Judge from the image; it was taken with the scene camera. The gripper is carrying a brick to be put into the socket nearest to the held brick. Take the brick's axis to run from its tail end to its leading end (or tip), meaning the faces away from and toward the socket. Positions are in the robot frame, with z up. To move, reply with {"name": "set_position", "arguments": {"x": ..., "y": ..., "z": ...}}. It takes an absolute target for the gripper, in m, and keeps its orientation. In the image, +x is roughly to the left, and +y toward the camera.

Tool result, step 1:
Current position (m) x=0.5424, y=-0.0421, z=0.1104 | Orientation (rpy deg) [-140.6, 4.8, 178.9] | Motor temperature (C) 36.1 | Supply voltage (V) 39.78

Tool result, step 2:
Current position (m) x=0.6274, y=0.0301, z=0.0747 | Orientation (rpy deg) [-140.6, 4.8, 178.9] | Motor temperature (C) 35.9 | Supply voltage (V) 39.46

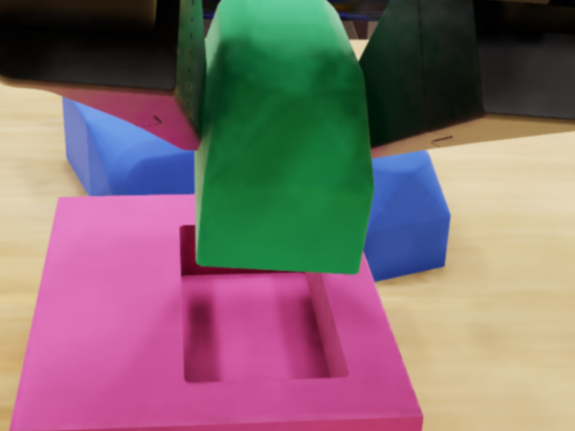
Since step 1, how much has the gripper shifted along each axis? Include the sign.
x=0.0850, y=0.0722, z=-0.0357
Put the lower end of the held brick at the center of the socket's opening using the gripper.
{"name": "set_position", "arguments": {"x": 0.6294, "y": 0.0274, "z": 0.0466}}
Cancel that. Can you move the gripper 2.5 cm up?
{"name": "set_position", "arguments": {"x": 0.6274, "y": 0.0301, "z": 0.0997}}
